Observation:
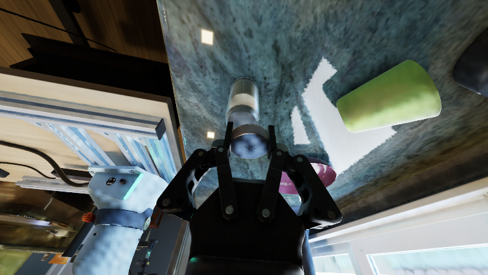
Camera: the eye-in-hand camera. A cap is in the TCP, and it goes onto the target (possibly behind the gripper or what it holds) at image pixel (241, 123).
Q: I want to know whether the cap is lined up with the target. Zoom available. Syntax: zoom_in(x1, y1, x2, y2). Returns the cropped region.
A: zoom_in(200, 60, 300, 160)
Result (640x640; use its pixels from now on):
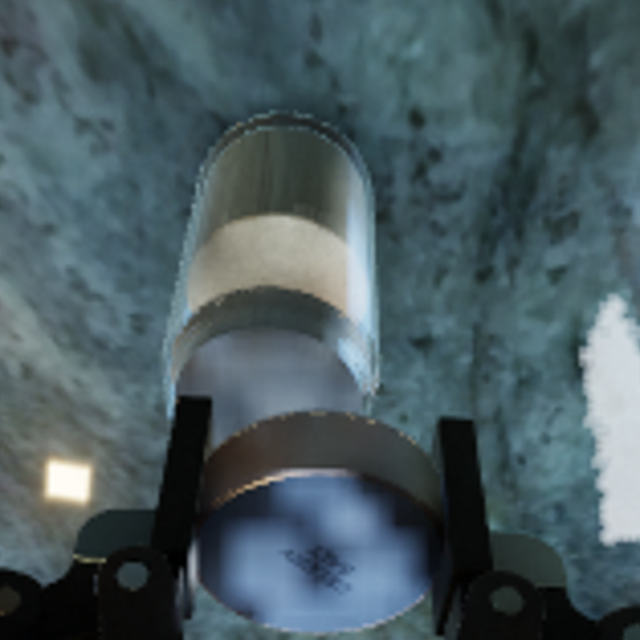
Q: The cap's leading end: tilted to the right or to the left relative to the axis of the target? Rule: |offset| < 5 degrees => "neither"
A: neither
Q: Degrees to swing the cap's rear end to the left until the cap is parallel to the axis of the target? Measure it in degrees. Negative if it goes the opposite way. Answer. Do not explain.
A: 0
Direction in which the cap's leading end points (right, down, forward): [0.04, -0.72, 0.69]
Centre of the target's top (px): [268, 407]
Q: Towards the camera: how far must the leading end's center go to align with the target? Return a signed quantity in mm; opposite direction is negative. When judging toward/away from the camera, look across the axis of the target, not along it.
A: 5.6
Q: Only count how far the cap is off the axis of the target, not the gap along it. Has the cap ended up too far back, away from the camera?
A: Yes
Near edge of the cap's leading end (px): [325, 406]
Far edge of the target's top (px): [266, 480]
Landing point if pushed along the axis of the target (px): [319, 431]
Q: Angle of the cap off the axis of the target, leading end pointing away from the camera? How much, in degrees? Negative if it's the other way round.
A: 1
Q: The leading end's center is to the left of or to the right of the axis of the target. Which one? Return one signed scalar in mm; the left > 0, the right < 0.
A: -10.4
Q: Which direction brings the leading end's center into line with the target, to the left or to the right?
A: Left
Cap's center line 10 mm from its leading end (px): [316, 541]
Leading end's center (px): [317, 500]
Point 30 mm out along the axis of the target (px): [258, 523]
